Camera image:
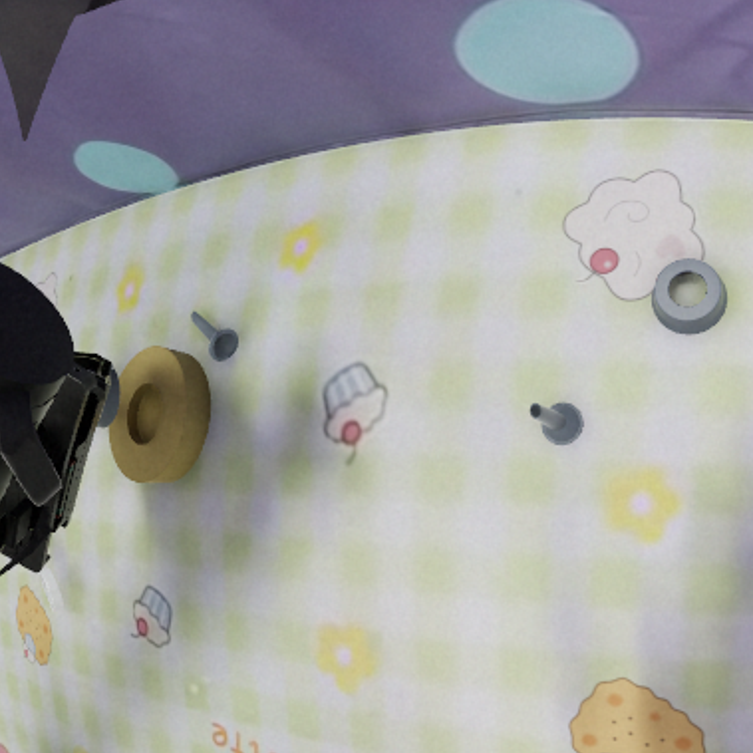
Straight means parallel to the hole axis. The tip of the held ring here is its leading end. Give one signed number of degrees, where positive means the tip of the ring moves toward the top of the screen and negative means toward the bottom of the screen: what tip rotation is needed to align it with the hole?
-7
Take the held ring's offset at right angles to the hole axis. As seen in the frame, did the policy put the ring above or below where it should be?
Above
